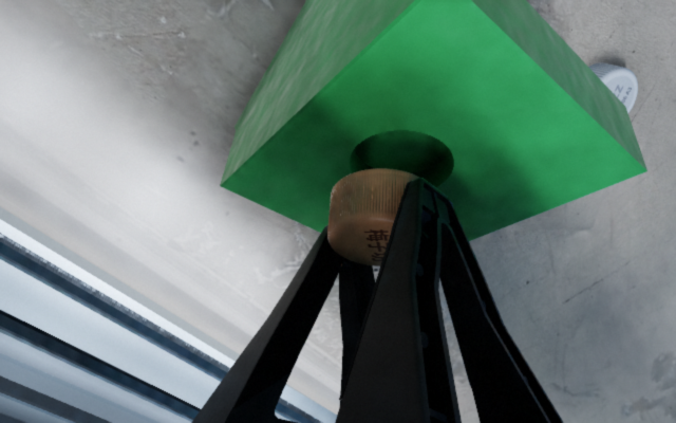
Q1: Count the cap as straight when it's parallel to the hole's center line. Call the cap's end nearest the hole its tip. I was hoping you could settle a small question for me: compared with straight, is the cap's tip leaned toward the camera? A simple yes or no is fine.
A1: Yes
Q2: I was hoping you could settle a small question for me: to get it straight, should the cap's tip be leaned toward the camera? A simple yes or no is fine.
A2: No
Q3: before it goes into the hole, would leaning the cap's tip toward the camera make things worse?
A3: yes
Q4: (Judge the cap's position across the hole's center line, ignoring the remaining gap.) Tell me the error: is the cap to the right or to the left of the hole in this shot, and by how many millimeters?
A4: To the left, 5.0 millimeters
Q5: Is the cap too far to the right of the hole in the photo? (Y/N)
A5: N
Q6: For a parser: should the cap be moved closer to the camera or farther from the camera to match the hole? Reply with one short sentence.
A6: It should be moved farther from the camera.
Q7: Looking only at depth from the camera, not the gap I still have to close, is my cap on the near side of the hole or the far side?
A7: It's on the near side.
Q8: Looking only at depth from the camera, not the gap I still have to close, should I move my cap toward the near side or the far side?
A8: Toward the far side.
